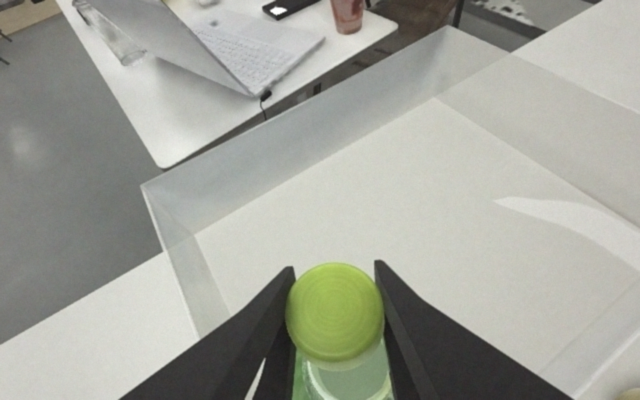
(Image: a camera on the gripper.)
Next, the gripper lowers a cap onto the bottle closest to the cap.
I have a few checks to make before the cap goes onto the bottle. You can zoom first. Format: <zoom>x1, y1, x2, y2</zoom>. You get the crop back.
<zoom>230, 180, 450, 400</zoom>
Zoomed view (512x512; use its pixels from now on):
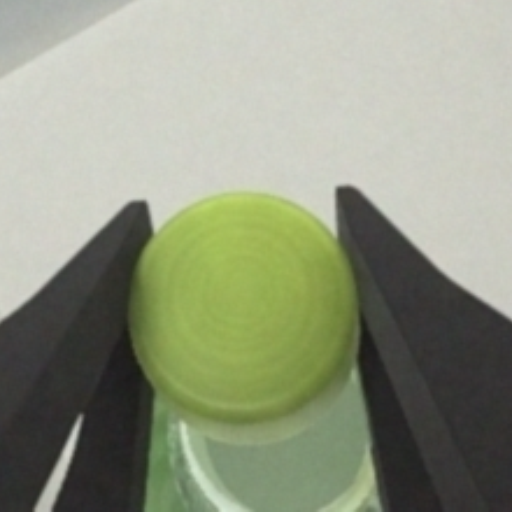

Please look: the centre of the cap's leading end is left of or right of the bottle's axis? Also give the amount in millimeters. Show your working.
Bottom at (247, 323), bottle at (277, 403)
Gap along the axis ≈ 3.2 mm
Pushed straight on, it lands at (249, 328)
Its miss has a component of 24.8 px left
Scale that way ≈ 7.21 px/mm
Offset = 24.8 / 7.21 = 3.4 mm
Answer: 3.4 mm left

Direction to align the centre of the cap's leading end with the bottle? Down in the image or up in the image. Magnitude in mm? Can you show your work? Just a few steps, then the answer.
Bottom at (247, 323), bottle at (277, 403)
Gap along the axis ≈ 3.2 mm
Pushed straight on, it lands at (249, 328)
Its miss has a component of 76.0 px up in the image
Scale that way ≈ 7.8 px/mm
Offset = 76.0 / 7.8 = 9.7 mm
Answer: 9.7 mm down

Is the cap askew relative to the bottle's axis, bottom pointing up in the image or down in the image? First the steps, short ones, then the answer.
Bottom at (247, 323)
10 mm back along its center line: (240, 297)
If it were straight, that would be at (241, 304)
The difference has a component of 7.3 px up in the image
At about 8.05 px/mm, that's 7.3 / 8.05 = 0.9 mm
Its tail end leans asin(0.9 / 10) = 5° that way, so its bottom points down in the image
Answer: down

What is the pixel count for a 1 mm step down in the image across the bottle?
8.3

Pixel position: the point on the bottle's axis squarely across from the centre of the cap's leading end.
(276, 400)
